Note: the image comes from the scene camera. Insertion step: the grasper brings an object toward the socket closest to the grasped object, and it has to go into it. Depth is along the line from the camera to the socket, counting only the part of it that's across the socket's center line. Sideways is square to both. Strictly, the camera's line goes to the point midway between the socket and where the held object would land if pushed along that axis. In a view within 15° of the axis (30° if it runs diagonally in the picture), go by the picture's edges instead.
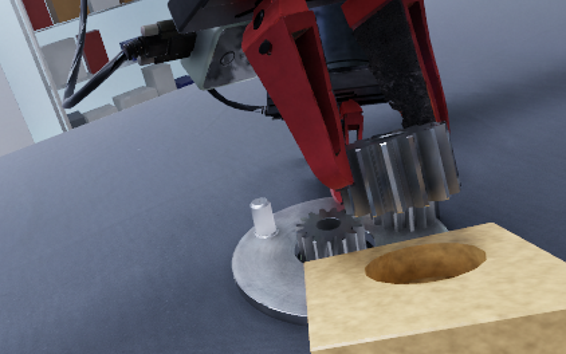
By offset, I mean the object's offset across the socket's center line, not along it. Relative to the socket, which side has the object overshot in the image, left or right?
Left

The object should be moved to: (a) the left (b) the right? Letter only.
b
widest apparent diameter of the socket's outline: 122 px
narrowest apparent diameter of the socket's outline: 38 px
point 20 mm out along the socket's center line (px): [411, 213]
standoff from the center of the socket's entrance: 26 mm
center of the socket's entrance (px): [422, 262]
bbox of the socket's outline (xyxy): [364, 242, 486, 284]
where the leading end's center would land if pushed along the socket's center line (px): [415, 262]
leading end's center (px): [400, 199]
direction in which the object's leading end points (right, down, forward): [0.29, 0.95, 0.12]
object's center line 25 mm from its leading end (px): [385, 138]

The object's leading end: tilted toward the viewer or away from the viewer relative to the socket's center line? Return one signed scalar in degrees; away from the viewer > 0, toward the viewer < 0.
0
